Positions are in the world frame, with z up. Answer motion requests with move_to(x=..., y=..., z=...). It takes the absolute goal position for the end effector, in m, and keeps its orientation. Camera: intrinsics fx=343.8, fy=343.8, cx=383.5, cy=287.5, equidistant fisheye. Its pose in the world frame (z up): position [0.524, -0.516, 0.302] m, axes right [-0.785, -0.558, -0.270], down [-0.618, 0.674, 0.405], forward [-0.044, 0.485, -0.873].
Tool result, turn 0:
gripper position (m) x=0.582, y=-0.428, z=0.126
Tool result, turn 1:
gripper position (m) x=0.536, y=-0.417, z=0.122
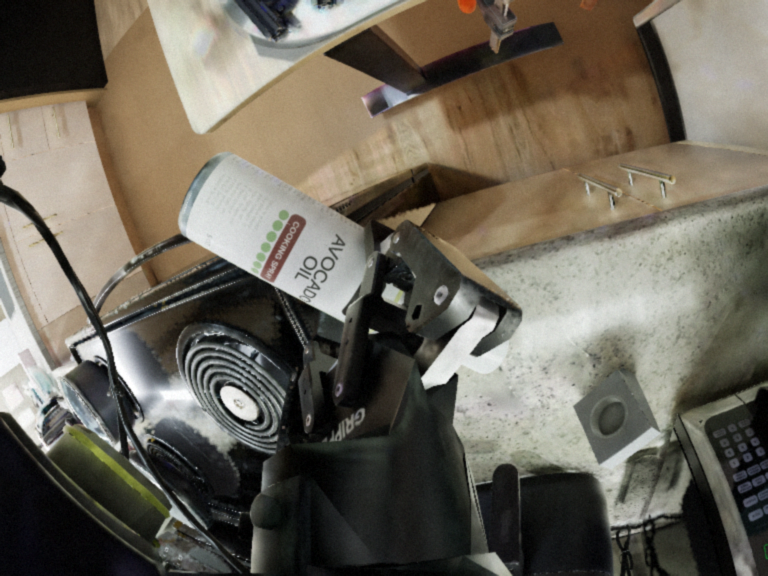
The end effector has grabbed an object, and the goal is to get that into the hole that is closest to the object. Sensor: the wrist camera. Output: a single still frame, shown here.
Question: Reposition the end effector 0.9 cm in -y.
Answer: move_to(x=0.536, y=-0.426, z=0.122)
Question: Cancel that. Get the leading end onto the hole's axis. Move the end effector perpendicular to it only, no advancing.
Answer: move_to(x=0.532, y=-0.425, z=0.134)
